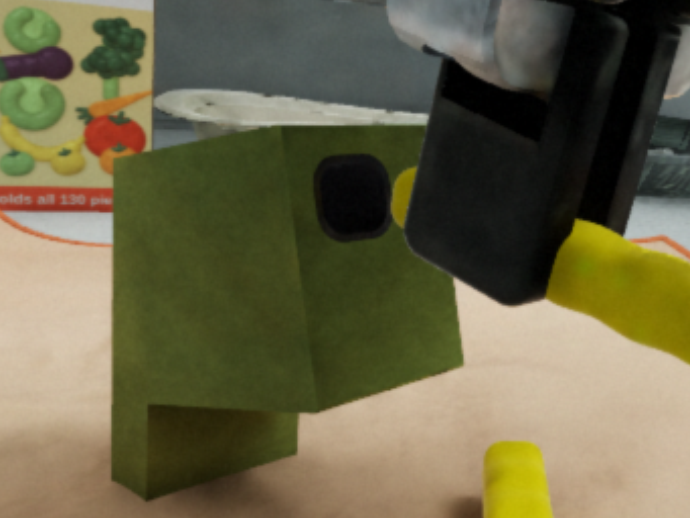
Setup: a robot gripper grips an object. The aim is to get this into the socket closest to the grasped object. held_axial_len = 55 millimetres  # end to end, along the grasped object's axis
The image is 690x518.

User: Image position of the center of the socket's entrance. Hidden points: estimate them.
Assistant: [354, 197]

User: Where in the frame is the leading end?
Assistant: [412, 190]

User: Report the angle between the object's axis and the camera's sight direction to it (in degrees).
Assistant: 47

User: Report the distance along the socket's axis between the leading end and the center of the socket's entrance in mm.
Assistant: 13 mm

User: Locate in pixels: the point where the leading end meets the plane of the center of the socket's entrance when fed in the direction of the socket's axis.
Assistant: [354, 198]
